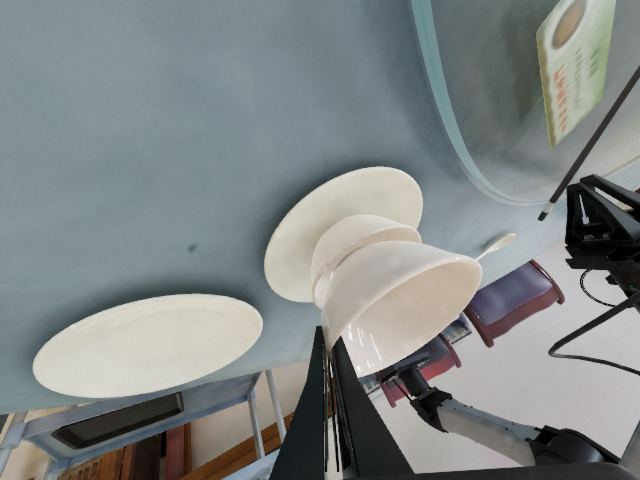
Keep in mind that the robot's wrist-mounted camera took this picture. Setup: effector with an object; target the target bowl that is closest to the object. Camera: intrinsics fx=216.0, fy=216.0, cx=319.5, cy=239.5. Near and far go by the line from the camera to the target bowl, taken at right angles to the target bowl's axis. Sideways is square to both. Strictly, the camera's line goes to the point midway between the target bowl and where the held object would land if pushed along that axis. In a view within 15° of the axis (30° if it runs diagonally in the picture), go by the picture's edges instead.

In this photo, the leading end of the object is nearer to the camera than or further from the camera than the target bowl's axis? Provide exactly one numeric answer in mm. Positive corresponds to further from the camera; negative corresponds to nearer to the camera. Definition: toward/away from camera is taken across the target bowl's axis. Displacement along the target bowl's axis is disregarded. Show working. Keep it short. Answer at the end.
Leading end at [360, 268], target bowl at [368, 274]
Gap along the axis ≈ 5.0 mm
Pushed straight in, it lands at [357, 264]
Its miss has a component of 15.0 px nearer to the camera
Scale that way ≈ 0.55 px/mm
Offset = 15.0 / 0.55 = 27.3 mm
=> -27.3

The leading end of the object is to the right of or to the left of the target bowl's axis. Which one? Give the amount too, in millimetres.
Left, 2.6 mm

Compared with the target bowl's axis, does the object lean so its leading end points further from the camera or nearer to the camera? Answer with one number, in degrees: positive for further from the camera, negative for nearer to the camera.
6

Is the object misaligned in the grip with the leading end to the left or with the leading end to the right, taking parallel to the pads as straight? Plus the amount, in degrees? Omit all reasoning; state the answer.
Left, 19°

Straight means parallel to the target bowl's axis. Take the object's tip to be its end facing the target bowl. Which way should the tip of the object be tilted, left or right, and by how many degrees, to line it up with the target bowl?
Right, 2 degrees

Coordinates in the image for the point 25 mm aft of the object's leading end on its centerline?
[378, 292]

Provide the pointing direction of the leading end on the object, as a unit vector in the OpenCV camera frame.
[-0.38, -0.57, 0.73]

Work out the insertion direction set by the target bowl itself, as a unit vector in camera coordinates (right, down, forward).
[-0.40, -0.65, 0.65]
